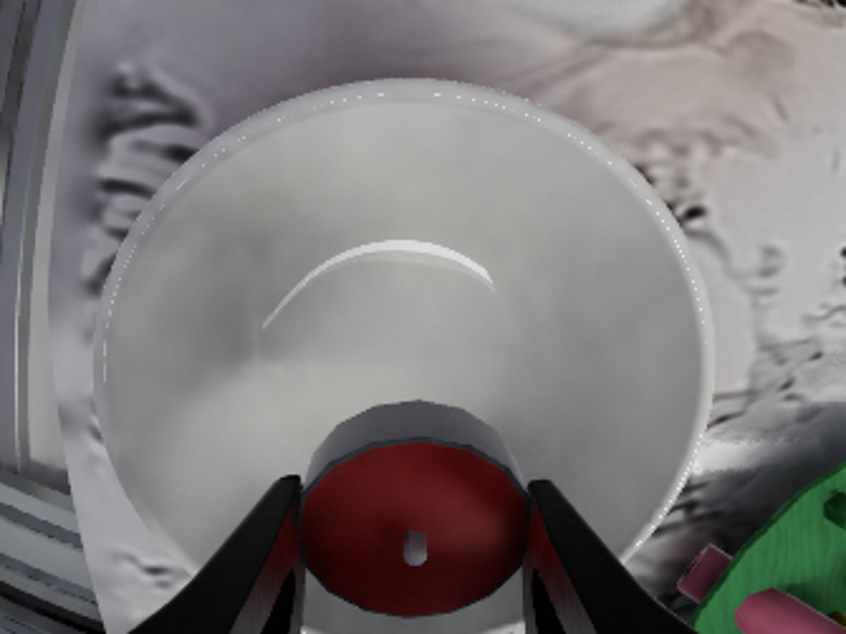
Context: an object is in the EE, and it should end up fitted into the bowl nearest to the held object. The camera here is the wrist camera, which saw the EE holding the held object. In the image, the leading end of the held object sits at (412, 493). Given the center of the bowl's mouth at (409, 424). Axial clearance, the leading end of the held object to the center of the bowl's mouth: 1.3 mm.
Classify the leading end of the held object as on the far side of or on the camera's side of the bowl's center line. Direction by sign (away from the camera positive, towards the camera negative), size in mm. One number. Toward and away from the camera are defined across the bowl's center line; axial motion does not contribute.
13.7

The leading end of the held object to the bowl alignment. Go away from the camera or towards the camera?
Towards

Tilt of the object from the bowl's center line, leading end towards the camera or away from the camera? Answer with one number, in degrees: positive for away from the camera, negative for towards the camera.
0

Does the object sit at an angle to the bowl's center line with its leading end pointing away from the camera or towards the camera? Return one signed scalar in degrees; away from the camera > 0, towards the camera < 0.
0

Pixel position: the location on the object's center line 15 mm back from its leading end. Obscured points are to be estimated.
(414, 541)

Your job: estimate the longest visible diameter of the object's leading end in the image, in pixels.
212

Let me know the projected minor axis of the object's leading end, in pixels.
169

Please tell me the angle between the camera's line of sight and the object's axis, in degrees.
33

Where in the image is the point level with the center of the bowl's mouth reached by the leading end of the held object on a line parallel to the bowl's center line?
(412, 489)
